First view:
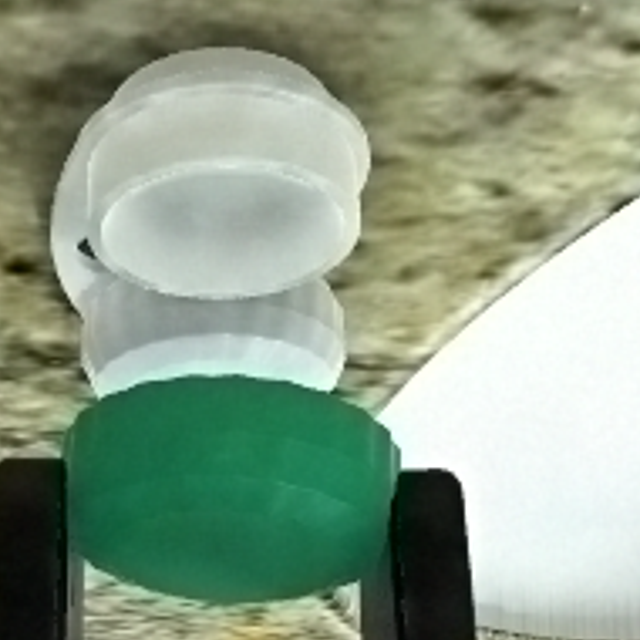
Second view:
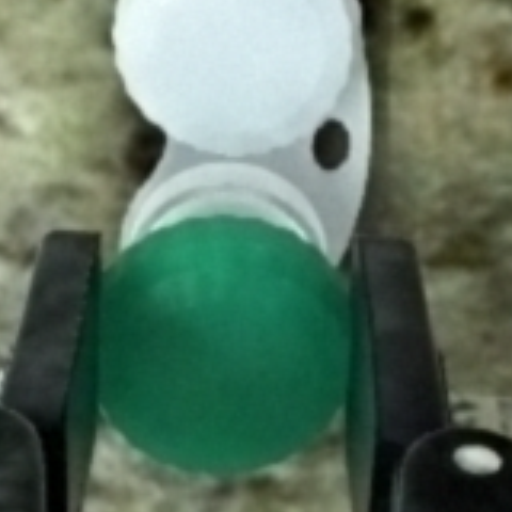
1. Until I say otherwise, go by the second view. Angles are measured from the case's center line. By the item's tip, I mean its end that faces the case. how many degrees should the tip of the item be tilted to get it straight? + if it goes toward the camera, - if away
-6°
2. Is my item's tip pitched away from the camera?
No.
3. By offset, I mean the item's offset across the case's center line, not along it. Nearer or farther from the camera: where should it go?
farther
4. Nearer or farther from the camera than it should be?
nearer
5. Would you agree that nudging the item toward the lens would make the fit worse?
Yes
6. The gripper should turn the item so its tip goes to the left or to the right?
So the tip goes to the right.
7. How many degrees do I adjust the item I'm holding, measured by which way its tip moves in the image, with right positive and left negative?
5°
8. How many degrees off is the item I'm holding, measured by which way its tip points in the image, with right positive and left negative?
-5°
